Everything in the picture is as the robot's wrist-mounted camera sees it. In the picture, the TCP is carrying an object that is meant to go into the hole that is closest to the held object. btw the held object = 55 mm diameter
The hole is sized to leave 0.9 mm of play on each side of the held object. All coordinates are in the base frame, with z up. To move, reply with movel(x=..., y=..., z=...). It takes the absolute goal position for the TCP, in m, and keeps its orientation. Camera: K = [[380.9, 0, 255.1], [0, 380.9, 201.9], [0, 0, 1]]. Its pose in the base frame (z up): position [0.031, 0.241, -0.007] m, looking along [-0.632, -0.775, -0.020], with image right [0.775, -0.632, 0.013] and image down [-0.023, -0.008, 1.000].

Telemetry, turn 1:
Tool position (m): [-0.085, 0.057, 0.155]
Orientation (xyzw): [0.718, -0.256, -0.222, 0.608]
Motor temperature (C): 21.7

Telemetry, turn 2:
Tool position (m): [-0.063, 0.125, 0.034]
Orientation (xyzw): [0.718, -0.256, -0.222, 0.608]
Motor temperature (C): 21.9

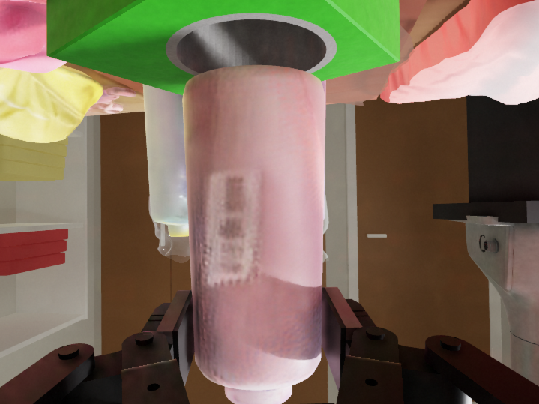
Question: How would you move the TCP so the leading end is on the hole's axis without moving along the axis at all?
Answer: movel(x=-0.062, y=0.128, z=0.034)
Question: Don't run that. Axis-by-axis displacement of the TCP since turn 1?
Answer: [0.022, 0.068, -0.121]
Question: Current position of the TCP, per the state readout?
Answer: [-0.063, 0.125, 0.034]
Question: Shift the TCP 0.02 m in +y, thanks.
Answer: movel(x=-0.063, y=0.145, z=0.034)
